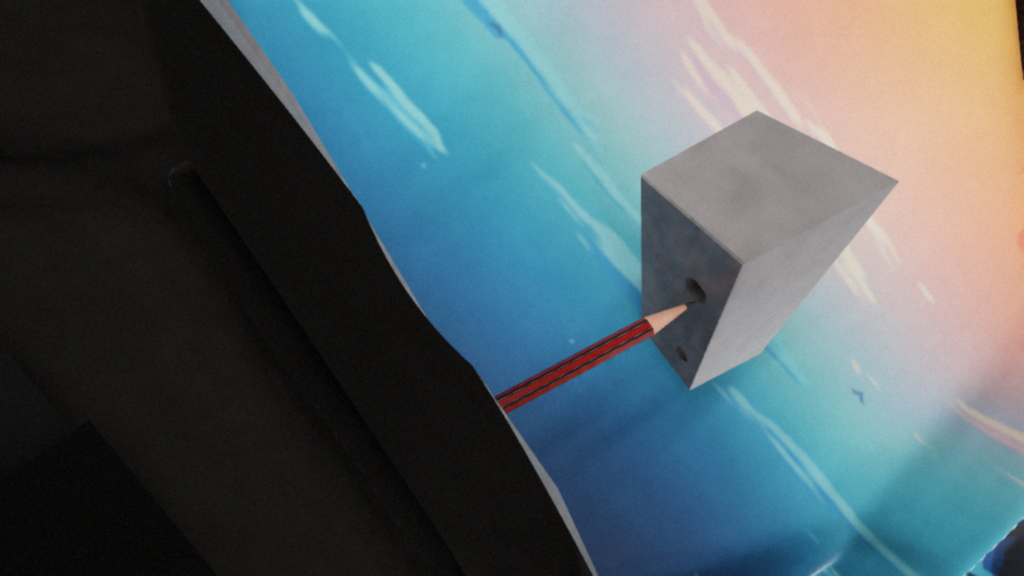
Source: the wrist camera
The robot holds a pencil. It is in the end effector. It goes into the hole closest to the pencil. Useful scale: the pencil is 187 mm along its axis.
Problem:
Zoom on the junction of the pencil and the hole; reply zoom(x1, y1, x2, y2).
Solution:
zoom(630, 250, 750, 370)
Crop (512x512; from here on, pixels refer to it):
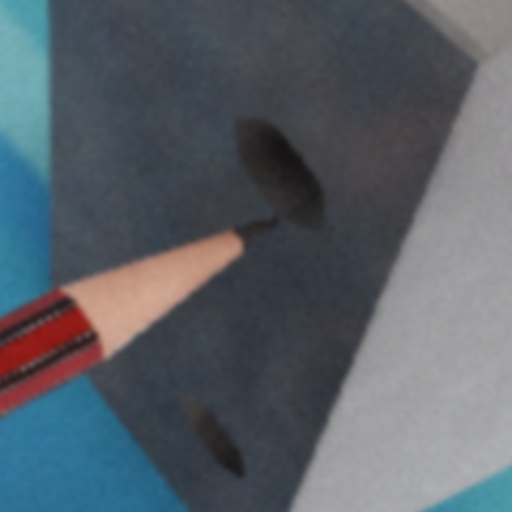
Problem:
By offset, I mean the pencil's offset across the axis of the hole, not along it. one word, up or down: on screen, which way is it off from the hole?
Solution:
down
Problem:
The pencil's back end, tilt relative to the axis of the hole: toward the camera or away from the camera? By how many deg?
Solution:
Toward, 1°
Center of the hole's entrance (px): [278, 173]
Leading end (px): [279, 217]
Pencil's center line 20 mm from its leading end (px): [68, 330]
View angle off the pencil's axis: 68°
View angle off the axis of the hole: 67°
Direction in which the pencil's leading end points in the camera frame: [0.88, -0.48, -0.03]
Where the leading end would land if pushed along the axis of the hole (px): [291, 211]
